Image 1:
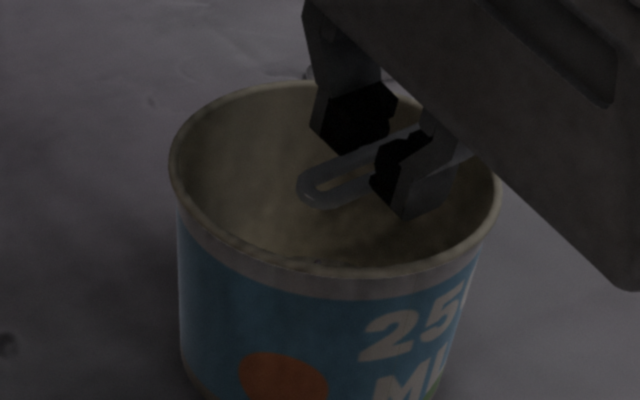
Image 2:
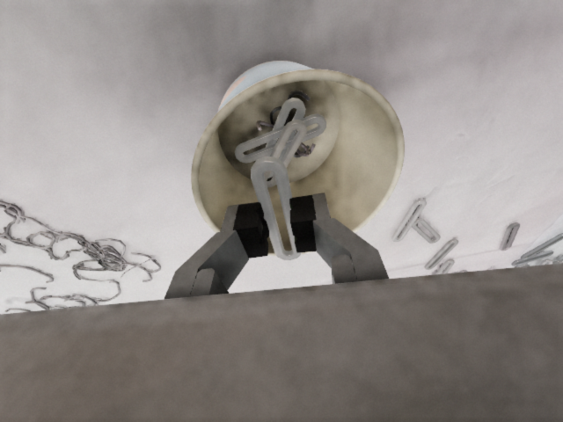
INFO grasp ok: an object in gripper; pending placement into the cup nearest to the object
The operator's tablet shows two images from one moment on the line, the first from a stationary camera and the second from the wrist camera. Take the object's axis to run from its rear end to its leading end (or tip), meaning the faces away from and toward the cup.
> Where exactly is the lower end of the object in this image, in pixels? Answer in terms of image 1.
(382, 166)
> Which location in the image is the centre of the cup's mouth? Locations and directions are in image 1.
(336, 167)
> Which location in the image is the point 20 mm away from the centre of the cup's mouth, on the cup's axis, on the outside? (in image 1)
(344, 108)
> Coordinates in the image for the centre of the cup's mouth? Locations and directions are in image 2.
(302, 191)
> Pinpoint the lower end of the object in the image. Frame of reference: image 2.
(280, 214)
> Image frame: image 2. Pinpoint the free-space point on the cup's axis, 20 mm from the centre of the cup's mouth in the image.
(314, 221)
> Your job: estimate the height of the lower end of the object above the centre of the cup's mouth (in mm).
6
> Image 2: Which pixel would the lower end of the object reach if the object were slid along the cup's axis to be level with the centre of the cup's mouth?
(278, 206)
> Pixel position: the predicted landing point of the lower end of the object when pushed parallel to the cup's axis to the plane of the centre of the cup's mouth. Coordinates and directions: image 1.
(380, 183)
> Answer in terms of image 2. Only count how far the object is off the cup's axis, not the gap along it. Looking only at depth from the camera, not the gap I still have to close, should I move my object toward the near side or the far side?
Toward the near side.
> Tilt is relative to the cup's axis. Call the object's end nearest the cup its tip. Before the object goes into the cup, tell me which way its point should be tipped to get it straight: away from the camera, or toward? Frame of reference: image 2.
Toward
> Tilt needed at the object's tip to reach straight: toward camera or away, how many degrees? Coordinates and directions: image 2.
Toward, 2.9°
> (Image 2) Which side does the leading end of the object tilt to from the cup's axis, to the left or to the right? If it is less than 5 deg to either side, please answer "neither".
right
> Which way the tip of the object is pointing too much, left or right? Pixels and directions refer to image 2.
It points too much to the right.
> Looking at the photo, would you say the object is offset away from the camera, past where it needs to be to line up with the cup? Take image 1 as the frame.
No
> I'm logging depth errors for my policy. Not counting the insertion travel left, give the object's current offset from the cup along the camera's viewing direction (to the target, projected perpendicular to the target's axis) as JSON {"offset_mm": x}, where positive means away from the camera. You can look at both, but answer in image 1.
{"offset_mm": -5}
